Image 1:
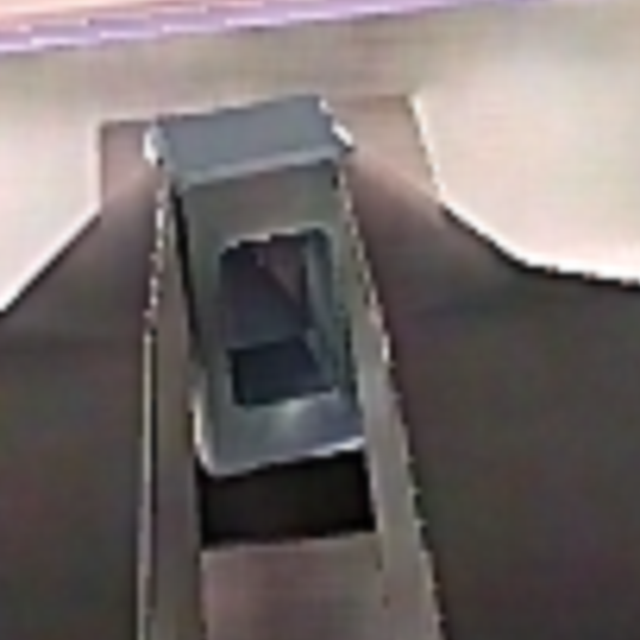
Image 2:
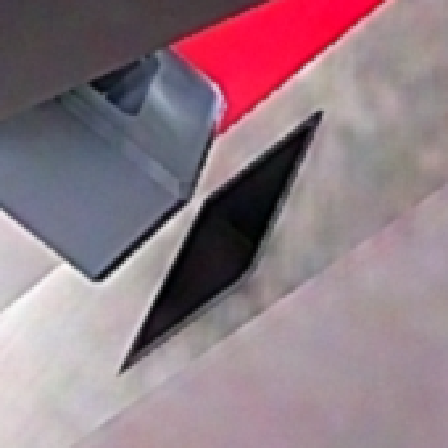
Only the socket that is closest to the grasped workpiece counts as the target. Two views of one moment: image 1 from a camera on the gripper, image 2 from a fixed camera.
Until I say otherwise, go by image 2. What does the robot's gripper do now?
Roll the grasped workpiece 9° clockwise, as seen from its back end. Then guide it straight in.

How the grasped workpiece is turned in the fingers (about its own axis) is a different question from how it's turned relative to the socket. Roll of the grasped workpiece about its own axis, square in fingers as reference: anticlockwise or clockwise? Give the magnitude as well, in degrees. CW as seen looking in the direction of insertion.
anticlockwise, 11°
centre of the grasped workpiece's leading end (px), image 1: [279, 431]
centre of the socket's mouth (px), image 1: [280, 486]
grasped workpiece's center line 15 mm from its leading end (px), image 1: [256, 208]
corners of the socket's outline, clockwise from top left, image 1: [176, 451], [371, 431], [392, 523], [183, 545]
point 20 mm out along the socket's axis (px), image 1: [257, 193]
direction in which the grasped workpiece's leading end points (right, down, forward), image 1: [0.09, 0.86, 0.51]
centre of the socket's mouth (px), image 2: [225, 235]
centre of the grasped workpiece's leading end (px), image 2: [169, 187]
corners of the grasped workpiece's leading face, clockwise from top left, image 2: [147, 176], [234, 94], [195, 201], [100, 288]
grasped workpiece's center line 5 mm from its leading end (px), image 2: [96, 128]
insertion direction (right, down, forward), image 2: [0.73, 0.66, 0.18]
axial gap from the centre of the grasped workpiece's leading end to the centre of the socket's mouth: 4 mm
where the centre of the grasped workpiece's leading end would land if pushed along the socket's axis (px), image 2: [224, 234]
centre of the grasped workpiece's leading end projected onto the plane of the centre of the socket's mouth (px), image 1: [283, 483]
